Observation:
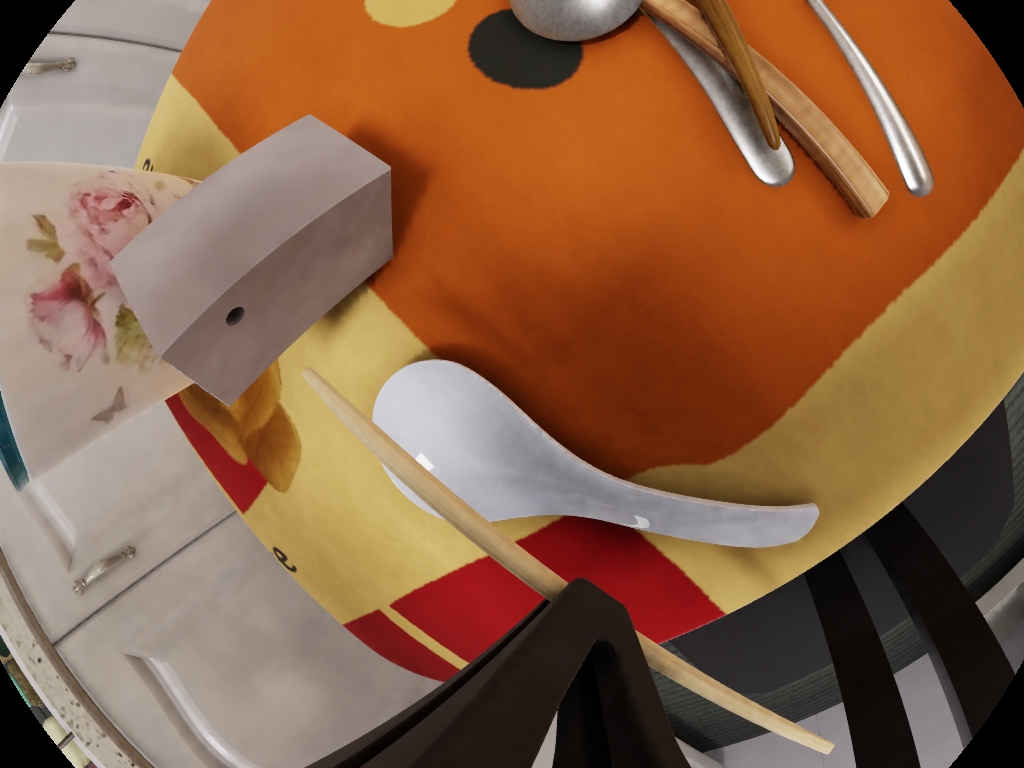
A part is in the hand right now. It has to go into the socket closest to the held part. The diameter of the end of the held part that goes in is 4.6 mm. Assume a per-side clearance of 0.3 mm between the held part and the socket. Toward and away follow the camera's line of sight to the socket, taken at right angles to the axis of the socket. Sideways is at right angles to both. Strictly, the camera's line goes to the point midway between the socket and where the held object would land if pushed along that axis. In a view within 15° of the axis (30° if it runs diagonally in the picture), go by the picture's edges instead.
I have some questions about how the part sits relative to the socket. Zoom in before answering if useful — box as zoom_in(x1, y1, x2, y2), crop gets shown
zoom_in(160, 240, 390, 470)
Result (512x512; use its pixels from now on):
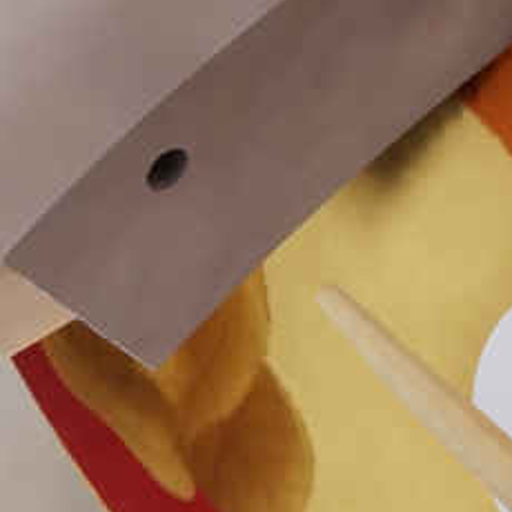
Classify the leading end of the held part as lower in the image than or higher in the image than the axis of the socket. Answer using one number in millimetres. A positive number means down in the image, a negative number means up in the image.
-3.7
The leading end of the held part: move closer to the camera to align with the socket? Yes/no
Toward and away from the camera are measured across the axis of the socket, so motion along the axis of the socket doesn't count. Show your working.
Leading end at [324, 290], socket at [167, 170]
Gap along the axis ≈ 21.7 mm
Pushed straight in, it lands at [202, 155]
Its miss has a component of 13.8 px farther from the camera
Scale that way ≈ 5.63 px/mm
Offset = 13.8 / 5.63 = 2.5 mm
=> Yes
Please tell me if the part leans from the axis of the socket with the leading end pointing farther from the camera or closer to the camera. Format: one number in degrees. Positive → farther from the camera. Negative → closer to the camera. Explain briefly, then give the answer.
If it were straight, the part would be seen about 65° from end-on
It's seen about 65° from end-on
Its tail end leans 65 - 65 = 0°
=> 0
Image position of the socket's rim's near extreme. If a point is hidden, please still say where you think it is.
[157, 158]
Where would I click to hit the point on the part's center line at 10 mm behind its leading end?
[392, 360]
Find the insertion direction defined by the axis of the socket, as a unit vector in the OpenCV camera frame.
[-0.76, -0.65, 0.04]
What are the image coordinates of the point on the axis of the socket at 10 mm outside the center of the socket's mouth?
[218, 231]
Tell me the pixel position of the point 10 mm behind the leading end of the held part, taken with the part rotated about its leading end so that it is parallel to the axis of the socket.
[392, 360]
